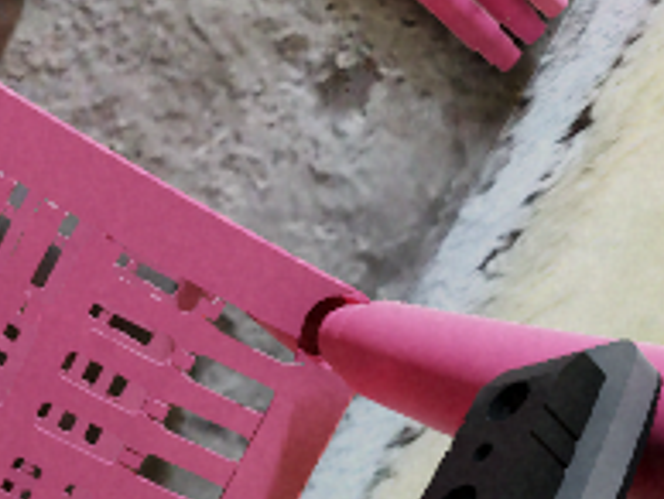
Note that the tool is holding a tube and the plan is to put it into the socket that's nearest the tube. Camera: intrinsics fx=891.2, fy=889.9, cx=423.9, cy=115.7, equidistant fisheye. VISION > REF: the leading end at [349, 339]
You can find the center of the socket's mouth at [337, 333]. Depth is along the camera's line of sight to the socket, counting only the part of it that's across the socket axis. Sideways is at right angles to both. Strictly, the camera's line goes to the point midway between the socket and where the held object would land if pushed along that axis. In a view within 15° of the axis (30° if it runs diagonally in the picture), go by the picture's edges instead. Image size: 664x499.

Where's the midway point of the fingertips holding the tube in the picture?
[638, 472]
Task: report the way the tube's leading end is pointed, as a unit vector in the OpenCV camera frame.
[-0.42, 0.12, 0.90]
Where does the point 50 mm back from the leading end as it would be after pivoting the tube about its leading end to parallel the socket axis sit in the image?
[416, 378]
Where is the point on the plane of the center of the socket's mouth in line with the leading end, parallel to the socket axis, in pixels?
[339, 333]
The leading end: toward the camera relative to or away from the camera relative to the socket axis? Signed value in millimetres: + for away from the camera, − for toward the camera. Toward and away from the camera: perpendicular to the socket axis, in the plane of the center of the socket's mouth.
0.6
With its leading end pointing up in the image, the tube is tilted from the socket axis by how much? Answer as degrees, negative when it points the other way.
-4
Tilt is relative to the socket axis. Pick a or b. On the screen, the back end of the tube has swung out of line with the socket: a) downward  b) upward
b
